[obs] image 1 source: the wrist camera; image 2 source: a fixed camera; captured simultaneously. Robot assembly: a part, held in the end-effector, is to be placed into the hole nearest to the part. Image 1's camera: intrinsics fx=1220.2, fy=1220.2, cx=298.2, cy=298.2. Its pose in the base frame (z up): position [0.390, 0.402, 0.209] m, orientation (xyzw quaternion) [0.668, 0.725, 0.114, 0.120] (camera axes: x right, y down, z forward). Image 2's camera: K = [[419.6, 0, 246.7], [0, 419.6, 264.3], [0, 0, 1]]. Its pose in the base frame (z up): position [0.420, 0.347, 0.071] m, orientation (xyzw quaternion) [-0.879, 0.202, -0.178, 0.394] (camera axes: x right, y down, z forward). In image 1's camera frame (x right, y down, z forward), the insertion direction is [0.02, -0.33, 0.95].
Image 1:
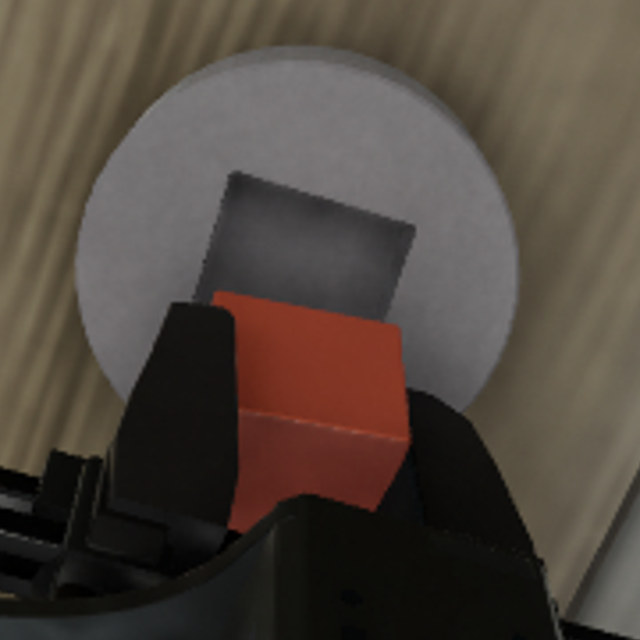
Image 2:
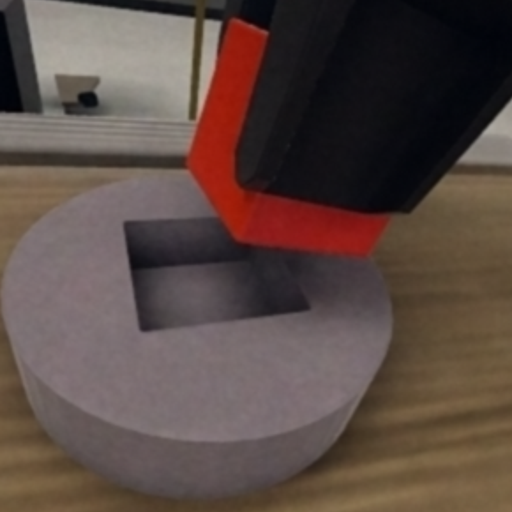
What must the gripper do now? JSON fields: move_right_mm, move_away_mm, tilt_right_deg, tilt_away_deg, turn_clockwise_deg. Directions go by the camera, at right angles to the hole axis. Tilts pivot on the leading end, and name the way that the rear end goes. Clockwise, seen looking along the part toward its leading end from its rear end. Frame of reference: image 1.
{"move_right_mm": 0.2, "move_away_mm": -12.4, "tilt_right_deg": -1, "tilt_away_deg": -15, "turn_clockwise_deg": 4}
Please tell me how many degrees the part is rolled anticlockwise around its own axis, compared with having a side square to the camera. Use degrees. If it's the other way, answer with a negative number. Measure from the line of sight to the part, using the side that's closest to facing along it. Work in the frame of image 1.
-11
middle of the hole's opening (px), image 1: (296, 285)
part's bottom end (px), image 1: (288, 378)
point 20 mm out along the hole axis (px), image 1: (293, 327)
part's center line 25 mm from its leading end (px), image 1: (284, 485)
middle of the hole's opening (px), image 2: (210, 262)
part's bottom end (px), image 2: (272, 210)
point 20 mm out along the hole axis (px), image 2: (222, 170)
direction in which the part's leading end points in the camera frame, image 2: [-0.35, 0.81, 0.47]
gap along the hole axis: 0.99 cm
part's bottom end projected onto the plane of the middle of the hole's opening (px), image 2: (263, 250)
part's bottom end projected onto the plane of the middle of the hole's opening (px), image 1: (290, 355)
